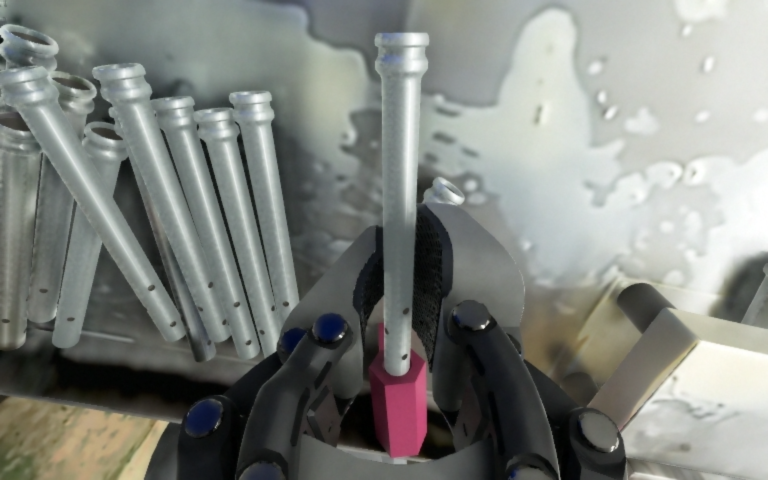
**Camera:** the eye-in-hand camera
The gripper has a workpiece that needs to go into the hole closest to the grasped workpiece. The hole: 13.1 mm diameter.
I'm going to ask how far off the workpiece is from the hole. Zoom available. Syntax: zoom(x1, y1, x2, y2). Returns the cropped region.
zoom(360, 280, 480, 400)
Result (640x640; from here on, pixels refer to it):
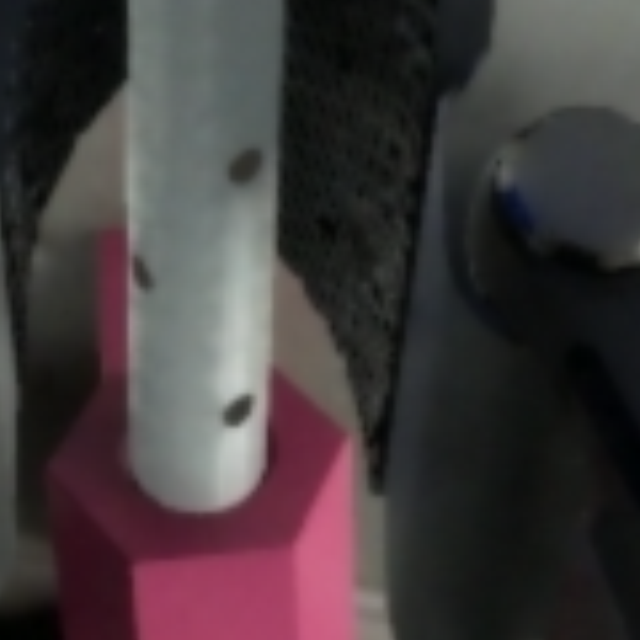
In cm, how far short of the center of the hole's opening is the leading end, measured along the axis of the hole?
0.1 cm
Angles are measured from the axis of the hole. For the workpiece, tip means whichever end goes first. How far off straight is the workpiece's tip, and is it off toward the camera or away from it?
2°, away from the camera
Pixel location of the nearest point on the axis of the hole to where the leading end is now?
[197, 443]
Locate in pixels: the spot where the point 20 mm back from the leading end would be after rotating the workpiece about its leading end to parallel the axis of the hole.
[185, 273]
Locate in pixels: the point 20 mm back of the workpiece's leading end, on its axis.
[200, 279]
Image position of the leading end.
[197, 461]
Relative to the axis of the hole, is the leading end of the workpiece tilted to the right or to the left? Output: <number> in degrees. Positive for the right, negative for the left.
-3
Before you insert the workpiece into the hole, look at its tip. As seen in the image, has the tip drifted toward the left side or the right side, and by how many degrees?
The left side, 3 degrees
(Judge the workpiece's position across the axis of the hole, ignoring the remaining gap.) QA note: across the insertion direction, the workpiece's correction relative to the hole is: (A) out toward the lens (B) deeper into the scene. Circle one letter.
B
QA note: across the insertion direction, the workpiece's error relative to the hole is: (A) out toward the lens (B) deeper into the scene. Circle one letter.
A
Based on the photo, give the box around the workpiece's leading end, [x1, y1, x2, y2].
[129, 409, 265, 516]
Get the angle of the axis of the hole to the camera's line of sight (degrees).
44
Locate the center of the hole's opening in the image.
[198, 449]
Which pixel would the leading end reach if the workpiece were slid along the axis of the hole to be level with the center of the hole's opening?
[197, 467]
